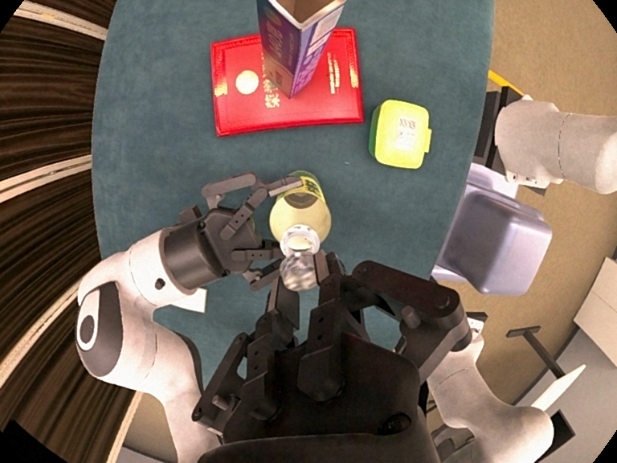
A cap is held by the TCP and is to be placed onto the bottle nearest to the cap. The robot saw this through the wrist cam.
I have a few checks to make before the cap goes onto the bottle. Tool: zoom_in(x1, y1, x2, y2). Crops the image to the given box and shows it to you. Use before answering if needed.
zoom_in(250, 200, 350, 300)
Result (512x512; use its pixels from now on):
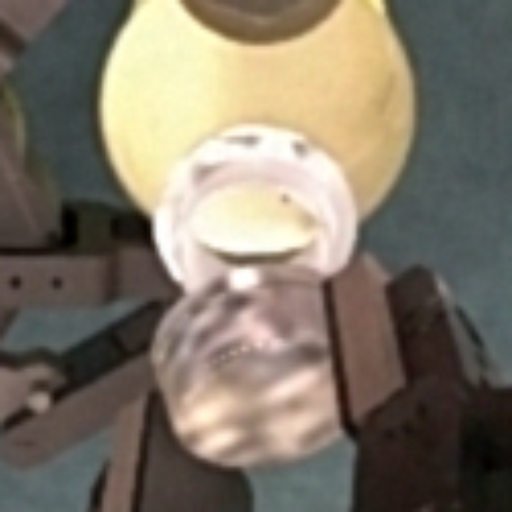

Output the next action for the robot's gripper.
Tilt the cap's rear end 13° to the left and 19° nearer to the camera, pivoting on its leading end. Then guide it straight on.
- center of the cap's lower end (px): (254, 336)
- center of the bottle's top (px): (255, 256)
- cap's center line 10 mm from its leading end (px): (272, 393)
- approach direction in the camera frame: [-0.04, -0.38, 0.92]
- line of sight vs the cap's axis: 51°
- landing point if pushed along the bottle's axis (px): (253, 255)
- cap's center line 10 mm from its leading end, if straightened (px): (255, 376)
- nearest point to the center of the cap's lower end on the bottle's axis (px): (257, 337)
